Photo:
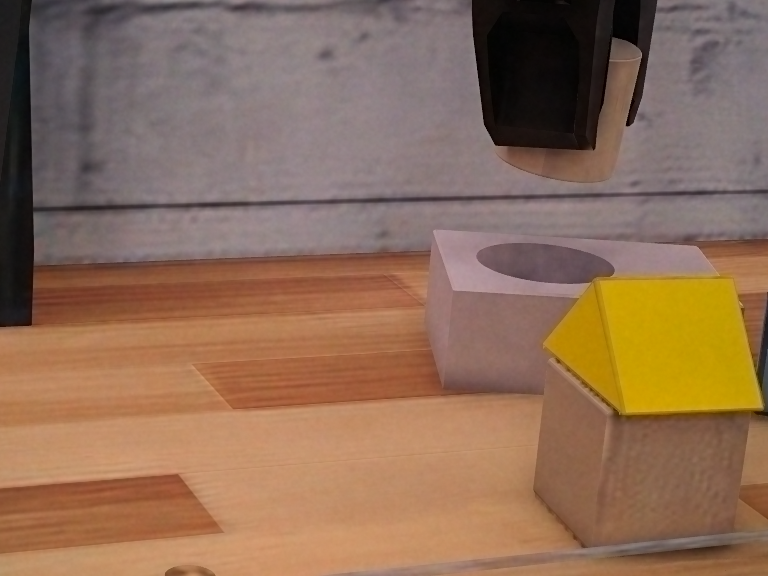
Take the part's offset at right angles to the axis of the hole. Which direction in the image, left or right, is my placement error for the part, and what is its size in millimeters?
Left, 1 mm
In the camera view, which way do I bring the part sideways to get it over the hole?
To the right
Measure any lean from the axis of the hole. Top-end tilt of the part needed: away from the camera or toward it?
The top end needs tilting 3° away from the camera.
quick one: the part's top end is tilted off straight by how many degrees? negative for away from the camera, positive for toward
+3°
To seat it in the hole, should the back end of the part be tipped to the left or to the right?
left
